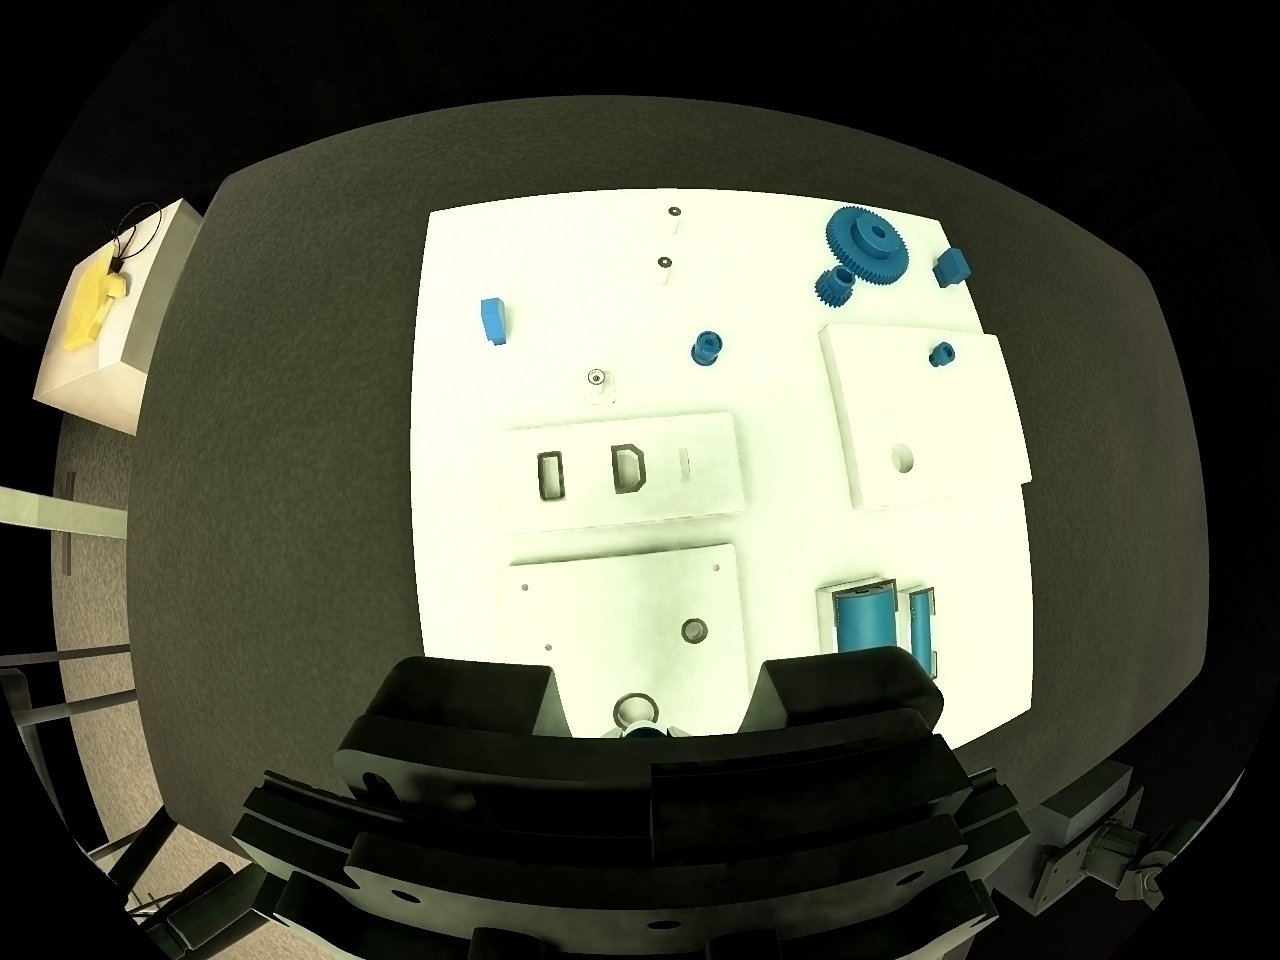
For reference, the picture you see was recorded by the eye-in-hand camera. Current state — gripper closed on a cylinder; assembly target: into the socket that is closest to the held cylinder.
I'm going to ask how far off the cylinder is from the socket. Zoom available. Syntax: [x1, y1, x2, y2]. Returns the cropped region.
[580, 670, 700, 790]
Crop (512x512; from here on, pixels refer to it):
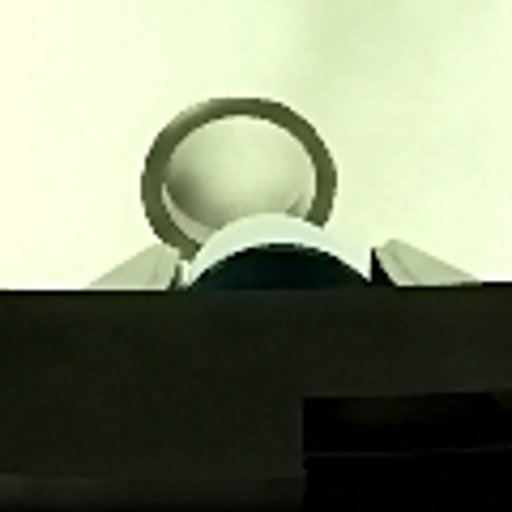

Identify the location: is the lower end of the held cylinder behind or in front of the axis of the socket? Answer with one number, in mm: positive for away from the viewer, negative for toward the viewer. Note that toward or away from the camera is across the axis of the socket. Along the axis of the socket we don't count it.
-2

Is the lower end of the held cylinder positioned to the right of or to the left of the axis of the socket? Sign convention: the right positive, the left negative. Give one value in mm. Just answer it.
1

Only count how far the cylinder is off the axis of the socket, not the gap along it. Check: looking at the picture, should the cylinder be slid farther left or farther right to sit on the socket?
Farther left

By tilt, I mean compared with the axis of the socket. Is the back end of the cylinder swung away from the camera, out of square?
No

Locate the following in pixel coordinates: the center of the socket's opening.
(239, 187)

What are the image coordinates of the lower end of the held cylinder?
(271, 295)

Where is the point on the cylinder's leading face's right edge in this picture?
(355, 278)

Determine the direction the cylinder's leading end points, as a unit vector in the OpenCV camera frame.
[-0.01, 0.46, 0.89]

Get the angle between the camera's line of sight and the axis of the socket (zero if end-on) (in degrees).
20°

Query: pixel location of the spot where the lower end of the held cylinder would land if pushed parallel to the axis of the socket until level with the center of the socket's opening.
(245, 172)
